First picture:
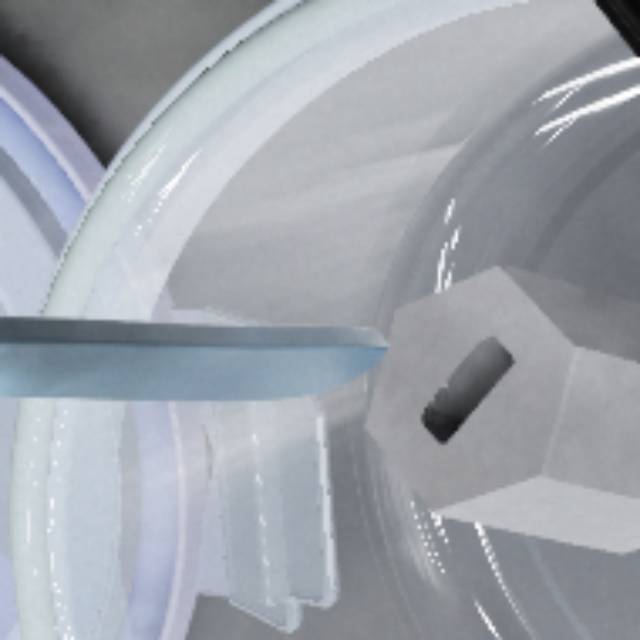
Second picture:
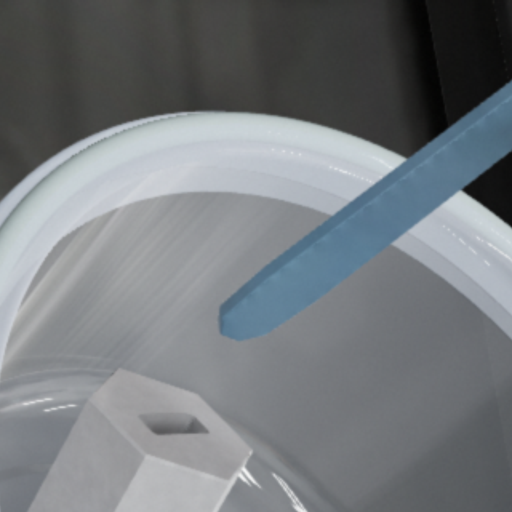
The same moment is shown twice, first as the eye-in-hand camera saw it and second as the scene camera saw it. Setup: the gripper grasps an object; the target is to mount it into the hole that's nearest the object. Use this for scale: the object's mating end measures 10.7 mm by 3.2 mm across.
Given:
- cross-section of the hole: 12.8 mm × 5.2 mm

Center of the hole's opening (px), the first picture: (465, 389)
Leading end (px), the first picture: (359, 362)
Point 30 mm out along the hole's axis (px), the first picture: (272, 340)
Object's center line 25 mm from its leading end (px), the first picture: (255, 358)
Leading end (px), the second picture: (226, 332)
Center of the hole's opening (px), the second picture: (173, 423)
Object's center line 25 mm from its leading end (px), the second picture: (347, 235)
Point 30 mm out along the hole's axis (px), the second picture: (264, 260)
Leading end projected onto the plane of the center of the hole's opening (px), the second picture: (175, 424)
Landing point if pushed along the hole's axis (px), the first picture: (468, 389)
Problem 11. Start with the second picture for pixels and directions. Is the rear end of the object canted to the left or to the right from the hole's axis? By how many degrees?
19° right
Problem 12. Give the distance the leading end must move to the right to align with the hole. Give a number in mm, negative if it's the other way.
-0.4
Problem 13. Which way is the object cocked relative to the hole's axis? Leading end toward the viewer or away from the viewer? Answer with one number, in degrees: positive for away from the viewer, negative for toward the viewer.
7
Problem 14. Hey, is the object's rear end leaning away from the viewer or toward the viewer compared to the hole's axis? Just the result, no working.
Toward
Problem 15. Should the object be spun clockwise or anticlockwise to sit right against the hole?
anticlockwise
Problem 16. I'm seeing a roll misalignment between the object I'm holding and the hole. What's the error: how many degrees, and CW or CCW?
16° CW
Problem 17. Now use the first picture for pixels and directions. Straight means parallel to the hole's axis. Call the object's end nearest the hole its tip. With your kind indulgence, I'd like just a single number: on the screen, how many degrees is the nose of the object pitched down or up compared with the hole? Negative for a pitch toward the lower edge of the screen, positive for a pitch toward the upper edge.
+5°
